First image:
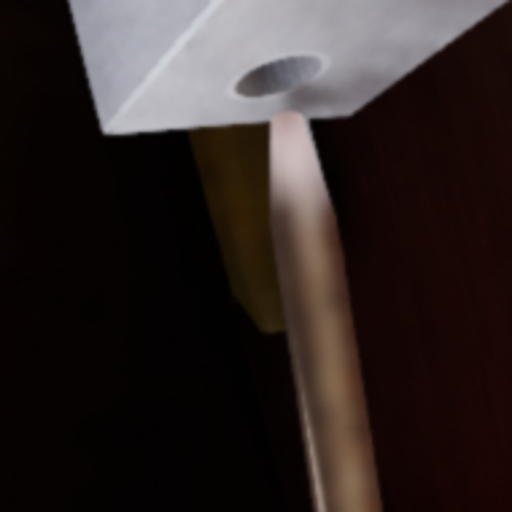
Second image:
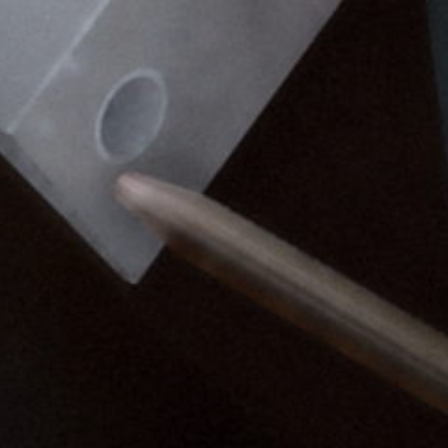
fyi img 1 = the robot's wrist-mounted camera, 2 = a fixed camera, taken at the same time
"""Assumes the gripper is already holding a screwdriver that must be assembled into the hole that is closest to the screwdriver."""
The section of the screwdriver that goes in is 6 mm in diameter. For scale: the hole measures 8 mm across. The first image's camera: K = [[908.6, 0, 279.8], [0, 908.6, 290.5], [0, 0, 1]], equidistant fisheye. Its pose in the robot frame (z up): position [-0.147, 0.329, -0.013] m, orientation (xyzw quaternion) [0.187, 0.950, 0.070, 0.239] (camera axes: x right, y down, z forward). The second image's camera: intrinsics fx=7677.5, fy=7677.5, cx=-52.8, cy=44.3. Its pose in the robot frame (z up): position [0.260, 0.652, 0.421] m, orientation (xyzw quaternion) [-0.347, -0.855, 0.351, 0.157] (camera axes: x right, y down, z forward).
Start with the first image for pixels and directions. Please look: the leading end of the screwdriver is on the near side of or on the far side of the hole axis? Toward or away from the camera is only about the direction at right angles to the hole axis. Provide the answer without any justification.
far side
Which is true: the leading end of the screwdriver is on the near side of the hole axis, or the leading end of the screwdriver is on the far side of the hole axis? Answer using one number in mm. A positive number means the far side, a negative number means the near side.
6
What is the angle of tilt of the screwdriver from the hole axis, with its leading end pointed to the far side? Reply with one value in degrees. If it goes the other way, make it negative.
1.3
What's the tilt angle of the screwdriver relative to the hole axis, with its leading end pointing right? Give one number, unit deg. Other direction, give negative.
8.4
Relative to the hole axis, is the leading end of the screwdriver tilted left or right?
right
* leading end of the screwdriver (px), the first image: [286, 117]
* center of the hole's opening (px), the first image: [278, 77]
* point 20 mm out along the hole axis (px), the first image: [348, 291]
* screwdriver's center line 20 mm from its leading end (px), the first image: [319, 326]
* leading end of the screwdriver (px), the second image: [127, 186]
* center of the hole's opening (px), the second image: [131, 116]
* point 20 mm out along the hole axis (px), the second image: [286, 195]
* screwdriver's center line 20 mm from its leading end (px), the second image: [259, 265]
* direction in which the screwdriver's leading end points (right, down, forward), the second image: [-0.59, -0.34, 0.73]
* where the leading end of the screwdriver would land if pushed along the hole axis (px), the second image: [114, 180]
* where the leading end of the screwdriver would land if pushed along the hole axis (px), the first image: [281, 101]
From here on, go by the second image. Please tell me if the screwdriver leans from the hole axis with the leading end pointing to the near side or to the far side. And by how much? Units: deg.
8.2° to the far side
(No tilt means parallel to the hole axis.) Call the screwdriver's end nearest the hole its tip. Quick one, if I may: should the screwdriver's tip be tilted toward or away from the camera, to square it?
Toward
